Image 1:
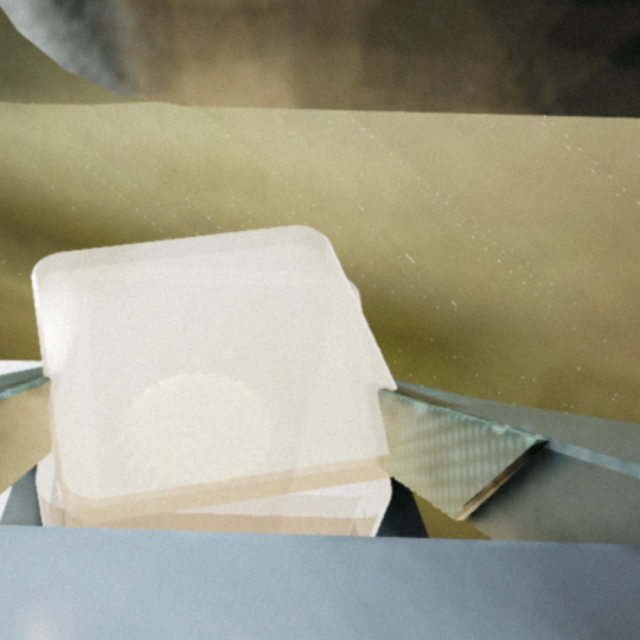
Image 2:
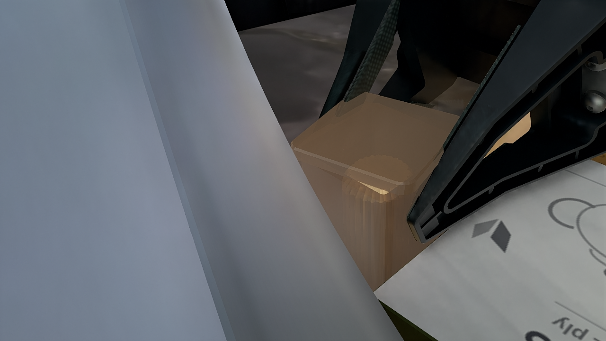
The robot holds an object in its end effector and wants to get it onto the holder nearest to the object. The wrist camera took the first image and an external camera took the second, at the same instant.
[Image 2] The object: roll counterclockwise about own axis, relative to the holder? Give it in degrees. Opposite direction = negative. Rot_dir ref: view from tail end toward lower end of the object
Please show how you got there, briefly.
Across its lower end, its midline runs from [322, 125] to [441, 161]
Matched to the holder, that would run from [331, 119] to [433, 168]
So it's rolled about 12° counterclockwise
So: 12

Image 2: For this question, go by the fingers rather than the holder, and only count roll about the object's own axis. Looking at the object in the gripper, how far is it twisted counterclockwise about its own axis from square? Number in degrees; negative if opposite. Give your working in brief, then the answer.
Across its lower end, its midline runs from [322, 125] to [441, 161]
Square in the fingers, that would run from [331, 119] to [433, 168]
So it's rolled about 12° counterclockwise
So: 12

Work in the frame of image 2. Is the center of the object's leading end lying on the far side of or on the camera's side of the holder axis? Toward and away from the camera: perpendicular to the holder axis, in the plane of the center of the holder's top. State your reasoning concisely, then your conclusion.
Image 2: lower end at [378, 142], holder at [377, 145]
Image 1: lower end at [207, 364], holder at [212, 376]
Let g be the gap along the axis, d the offset away from image 2's camera, and s the offset to the right in image 2
s ≈ 0.3 mm
In image 2 it looks 1.1 mm out along the axis: 0.83 g + 0.56 d = 1.1
In image 1 it looks 1.3 mm out along the axis: 0.65 g - 0.52 d - 0.55 s = 1.3
Solving: g = 1.8 mm, d = -0.6 mm
So: Camera's side

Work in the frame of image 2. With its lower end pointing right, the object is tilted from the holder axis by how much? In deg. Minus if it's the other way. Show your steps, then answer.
Lower end at [378, 142]
10 mm back along its center line: [378, 112]
If it were straight, that would be at [378, 113]
The difference has a component of 0.3 px right
At about 3.53 px/mm, that's 0.3 / 3.53 = 0.1 mm
Its tail end leans asin(0.1 / 10) = 1° that way, so its lower end points left
So: -1

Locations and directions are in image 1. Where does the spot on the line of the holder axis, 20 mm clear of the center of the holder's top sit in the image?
[224, 252]

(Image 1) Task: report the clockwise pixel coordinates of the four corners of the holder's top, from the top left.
[65, 263], [356, 272], [400, 521], [30, 507]

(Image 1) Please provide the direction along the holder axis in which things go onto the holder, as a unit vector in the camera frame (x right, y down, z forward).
[-0.01, 0.65, 0.76]

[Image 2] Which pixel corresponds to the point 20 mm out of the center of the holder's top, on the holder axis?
[377, 86]

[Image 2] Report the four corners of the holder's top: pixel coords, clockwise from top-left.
[284, 149], [371, 99], [473, 142], [385, 206]

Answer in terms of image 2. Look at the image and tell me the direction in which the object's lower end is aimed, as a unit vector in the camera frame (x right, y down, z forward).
[0.07, 0.80, 0.59]

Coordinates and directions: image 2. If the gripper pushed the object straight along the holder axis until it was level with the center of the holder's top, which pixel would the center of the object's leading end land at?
[378, 146]

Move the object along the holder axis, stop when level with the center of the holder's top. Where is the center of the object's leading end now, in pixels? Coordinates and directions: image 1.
[206, 374]

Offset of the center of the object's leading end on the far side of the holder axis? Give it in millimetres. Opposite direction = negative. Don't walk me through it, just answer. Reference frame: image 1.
0.3
